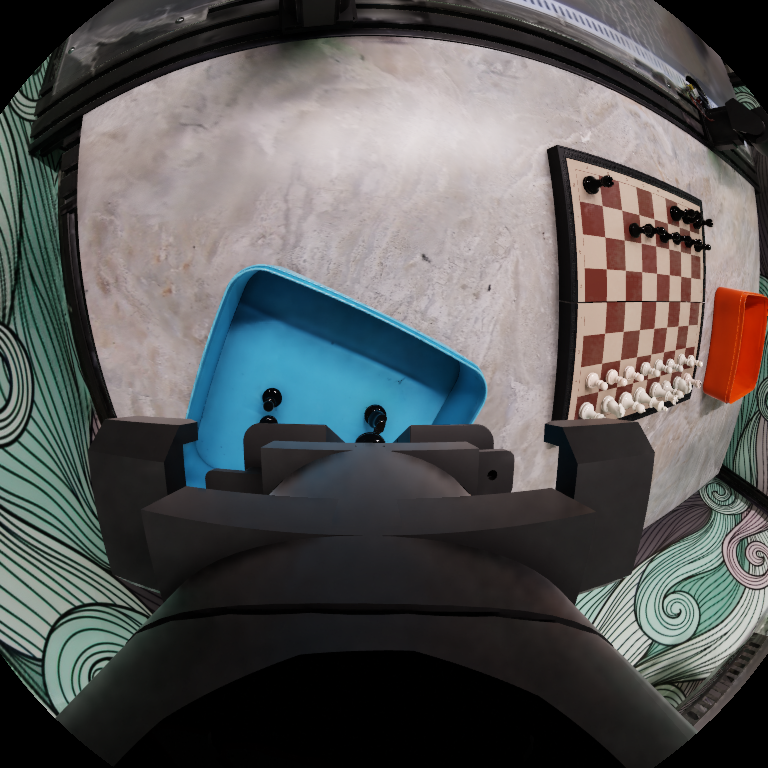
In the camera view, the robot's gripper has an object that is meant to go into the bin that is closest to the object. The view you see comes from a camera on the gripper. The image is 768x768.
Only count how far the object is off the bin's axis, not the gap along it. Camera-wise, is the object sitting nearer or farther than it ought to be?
nearer
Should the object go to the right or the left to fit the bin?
It should go to the left.
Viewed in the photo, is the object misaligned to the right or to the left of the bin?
Right
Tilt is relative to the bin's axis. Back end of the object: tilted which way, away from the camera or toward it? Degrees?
Toward the camera, 10.1°
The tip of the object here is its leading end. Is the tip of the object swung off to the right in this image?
Yes.
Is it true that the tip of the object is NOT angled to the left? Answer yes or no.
yes
